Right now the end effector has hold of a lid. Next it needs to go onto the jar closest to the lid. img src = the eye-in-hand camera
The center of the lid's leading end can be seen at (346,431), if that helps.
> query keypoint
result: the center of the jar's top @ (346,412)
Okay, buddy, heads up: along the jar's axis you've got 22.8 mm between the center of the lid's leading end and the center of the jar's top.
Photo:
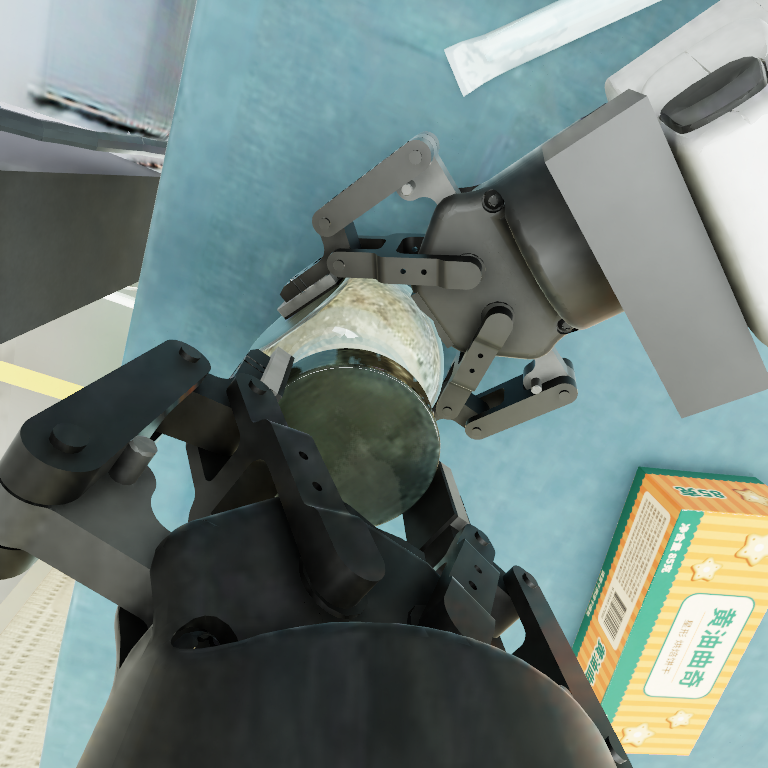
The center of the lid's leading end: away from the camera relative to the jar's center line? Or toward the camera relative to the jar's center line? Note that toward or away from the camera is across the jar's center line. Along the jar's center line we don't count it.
Toward
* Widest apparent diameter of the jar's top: 145 px
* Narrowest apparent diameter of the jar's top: 131 px
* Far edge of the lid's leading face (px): (345,504)
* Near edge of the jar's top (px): (348,342)
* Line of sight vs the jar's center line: 24.8°
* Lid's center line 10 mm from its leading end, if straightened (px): (346,443)
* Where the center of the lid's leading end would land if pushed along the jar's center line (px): (347,406)
